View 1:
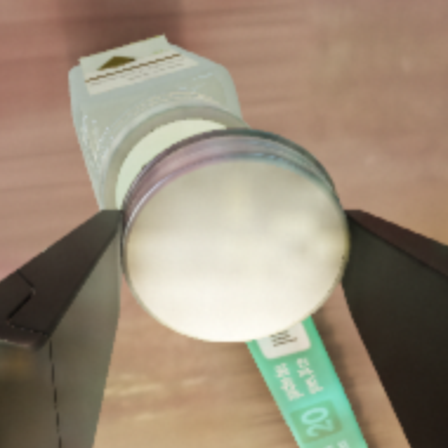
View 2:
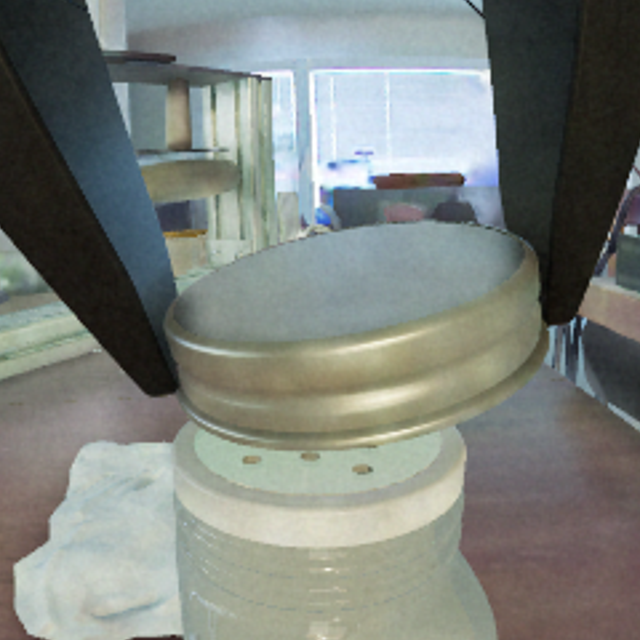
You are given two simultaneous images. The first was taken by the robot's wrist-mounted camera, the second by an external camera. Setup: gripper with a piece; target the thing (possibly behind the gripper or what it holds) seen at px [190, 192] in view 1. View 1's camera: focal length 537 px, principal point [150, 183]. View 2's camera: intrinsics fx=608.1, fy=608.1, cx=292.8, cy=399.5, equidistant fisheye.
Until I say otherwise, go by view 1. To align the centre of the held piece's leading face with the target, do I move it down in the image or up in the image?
up
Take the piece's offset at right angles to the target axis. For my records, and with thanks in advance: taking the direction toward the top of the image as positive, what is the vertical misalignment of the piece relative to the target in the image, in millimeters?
-4 mm
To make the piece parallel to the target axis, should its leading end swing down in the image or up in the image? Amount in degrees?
down, 8°
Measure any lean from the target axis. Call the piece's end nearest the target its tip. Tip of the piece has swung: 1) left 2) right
2
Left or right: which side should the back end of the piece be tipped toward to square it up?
Right
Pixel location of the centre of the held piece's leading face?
[228, 228]
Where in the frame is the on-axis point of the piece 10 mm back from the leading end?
[233, 257]
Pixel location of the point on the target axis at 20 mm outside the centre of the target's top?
[214, 229]
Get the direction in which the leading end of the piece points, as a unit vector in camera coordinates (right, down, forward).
[0.02, -0.46, 0.89]
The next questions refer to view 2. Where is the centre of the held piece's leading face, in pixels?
[361, 350]
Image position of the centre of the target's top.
[319, 433]
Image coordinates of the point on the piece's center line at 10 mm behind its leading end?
[346, 271]
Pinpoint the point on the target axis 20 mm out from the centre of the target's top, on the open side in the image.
[316, 282]
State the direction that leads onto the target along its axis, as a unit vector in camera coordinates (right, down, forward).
[0.03, 0.94, 0.35]
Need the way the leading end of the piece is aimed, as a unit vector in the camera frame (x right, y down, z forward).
[0.21, 0.86, 0.46]
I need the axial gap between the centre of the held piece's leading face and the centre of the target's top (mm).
12 mm
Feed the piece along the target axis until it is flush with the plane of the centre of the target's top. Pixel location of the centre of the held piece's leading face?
[360, 444]
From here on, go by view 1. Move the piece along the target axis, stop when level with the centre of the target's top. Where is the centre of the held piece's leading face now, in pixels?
[212, 206]
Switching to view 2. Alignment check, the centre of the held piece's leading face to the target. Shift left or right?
left
